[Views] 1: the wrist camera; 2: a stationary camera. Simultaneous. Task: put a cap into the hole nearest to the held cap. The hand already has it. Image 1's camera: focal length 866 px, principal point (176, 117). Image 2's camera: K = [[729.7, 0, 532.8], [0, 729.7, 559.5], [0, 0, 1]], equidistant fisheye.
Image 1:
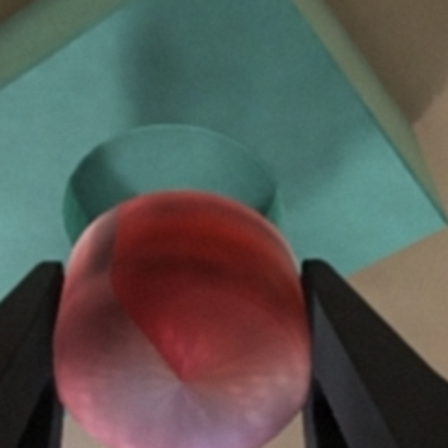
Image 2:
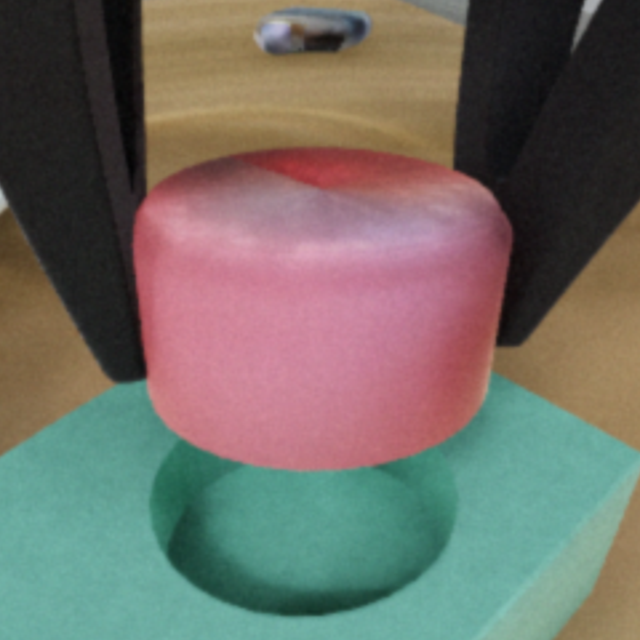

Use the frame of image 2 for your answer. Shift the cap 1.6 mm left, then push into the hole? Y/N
No. Tilt the cap's tail end 4° toward the camera, pivoting on its leading end. Then make that move, and slide it straight in.
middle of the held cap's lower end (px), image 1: (183, 290)
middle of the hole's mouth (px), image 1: (173, 218)
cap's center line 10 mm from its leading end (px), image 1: (183, 341)
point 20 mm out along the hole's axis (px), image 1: (170, 312)
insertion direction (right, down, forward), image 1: [0.01, -0.52, 0.85]
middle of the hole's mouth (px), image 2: (302, 488)
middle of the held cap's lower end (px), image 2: (317, 362)
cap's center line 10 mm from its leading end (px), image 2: (319, 265)
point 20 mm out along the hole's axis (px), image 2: (299, 329)
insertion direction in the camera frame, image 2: [-0.20, 0.64, 0.74]
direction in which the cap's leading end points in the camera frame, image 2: [-0.18, 0.69, 0.70]
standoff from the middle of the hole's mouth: 16.0 mm
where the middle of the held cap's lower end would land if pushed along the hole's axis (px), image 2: (317, 485)
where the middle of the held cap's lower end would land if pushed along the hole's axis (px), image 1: (184, 217)
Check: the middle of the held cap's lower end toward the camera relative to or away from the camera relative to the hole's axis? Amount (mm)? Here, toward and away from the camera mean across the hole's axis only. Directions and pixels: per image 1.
0.2 mm toward
